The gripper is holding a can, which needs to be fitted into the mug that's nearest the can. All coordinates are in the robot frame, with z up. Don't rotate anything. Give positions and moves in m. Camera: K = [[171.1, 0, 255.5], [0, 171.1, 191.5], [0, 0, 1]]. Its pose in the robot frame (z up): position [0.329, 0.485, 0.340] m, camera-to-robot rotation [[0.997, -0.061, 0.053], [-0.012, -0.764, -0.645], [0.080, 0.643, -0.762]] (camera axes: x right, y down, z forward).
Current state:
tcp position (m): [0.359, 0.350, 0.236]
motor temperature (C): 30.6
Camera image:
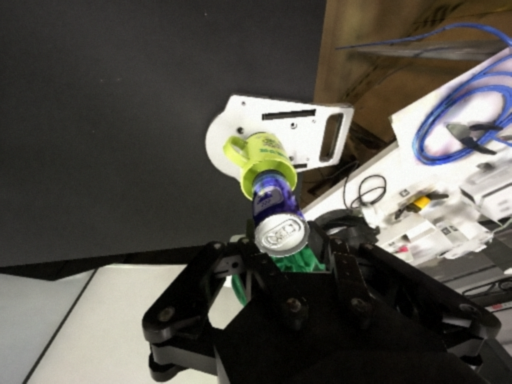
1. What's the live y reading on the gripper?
0.350

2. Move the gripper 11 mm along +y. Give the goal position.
[0.359, 0.361, 0.236]
